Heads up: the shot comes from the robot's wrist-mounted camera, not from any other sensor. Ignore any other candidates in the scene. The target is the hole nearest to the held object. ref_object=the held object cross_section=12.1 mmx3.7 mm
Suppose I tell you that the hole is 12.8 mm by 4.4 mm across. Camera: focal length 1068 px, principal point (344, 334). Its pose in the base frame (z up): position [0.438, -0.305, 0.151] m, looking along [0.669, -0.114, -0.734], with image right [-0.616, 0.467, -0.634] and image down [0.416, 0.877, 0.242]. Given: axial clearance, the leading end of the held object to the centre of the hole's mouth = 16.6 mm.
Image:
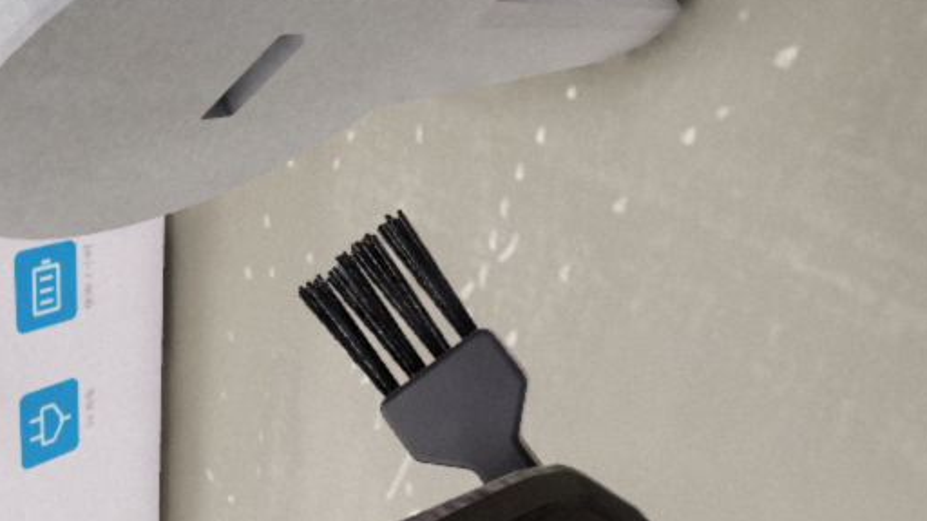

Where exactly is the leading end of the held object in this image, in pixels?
(345, 247)

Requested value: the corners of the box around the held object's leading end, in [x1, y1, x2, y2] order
[293, 204, 399, 288]

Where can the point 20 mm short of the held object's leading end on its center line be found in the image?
(481, 430)

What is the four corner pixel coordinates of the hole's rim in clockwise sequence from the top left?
(279, 34), (314, 32), (233, 115), (198, 120)

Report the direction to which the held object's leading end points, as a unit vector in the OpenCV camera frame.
[-0.58, -0.80, 0.12]

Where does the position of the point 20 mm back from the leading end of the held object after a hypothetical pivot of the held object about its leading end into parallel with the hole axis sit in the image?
(454, 447)

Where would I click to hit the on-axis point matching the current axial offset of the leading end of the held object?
(343, 241)

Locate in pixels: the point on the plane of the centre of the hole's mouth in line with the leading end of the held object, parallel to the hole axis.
(259, 87)

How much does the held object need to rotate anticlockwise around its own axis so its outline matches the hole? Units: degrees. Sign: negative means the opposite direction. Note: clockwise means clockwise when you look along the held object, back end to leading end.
28

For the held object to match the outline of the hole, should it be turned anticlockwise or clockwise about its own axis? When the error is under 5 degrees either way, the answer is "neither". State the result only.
anticlockwise

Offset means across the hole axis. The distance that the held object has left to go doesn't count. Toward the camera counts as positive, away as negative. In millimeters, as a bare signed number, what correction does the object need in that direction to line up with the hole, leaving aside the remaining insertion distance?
2.7

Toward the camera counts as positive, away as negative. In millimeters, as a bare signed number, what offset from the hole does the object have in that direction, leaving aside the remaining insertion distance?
-2.7

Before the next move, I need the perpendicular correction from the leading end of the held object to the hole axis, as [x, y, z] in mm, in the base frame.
[-1.8, 0.0, 2.0]

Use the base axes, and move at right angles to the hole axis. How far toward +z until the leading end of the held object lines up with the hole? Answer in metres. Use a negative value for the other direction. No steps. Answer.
0.0020

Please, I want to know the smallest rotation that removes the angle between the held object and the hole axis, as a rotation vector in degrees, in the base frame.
[5, 0, -6]

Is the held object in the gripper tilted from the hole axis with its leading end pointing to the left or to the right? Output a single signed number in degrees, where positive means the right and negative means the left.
-8

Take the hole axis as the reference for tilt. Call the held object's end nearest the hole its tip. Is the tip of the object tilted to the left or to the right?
The tip is tilted to the left.
